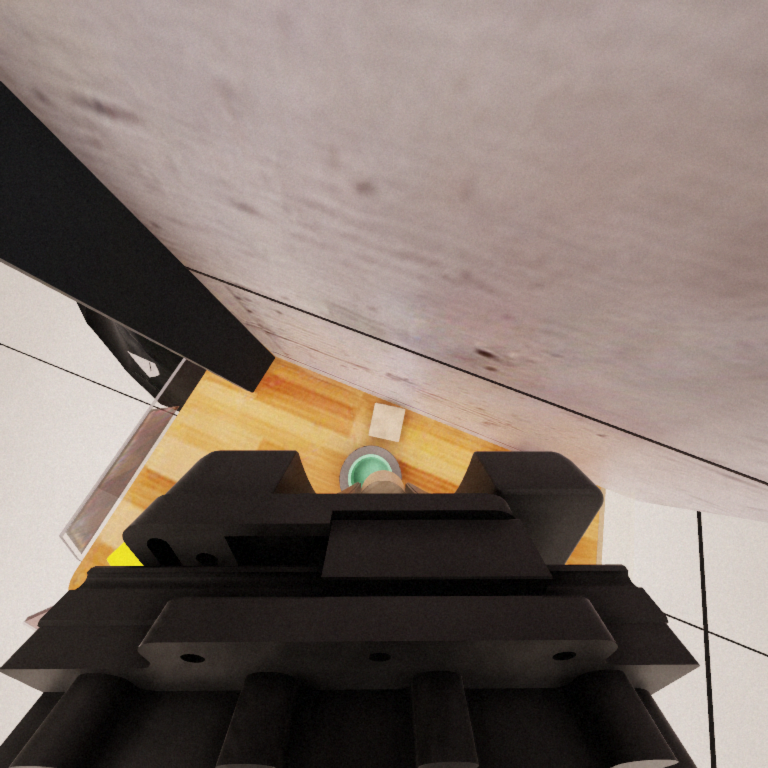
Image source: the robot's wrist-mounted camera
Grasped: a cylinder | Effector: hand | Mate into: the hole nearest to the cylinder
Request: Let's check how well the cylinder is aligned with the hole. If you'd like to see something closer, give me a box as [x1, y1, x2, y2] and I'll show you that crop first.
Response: [310, 420, 440, 550]
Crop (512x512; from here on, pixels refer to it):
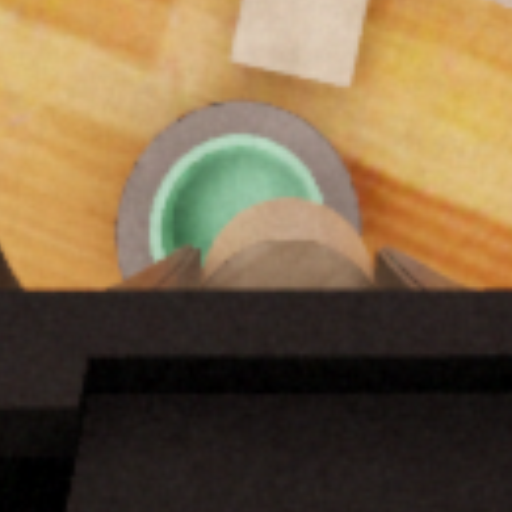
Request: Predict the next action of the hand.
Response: Swing the cylinder's rear end 9.0° toward the top of the picture, pivoting on its leading end. Shift the cylinder 11 mm to the left and 8 mm toward the top of the picture. Then guide it straight in.
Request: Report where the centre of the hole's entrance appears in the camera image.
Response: (238, 227)
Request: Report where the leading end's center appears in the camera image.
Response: (288, 288)
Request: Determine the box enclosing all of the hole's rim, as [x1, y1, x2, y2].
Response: [160, 145, 315, 313]
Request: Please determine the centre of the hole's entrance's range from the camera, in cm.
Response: 20.6 cm
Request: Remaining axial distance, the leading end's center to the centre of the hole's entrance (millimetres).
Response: Can't tell exactly from nearly end-on: probably 13 to 34 mm. A look from the side would settle it.
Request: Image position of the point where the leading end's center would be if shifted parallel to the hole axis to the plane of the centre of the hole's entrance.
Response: (289, 267)
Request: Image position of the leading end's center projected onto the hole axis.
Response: (228, 240)
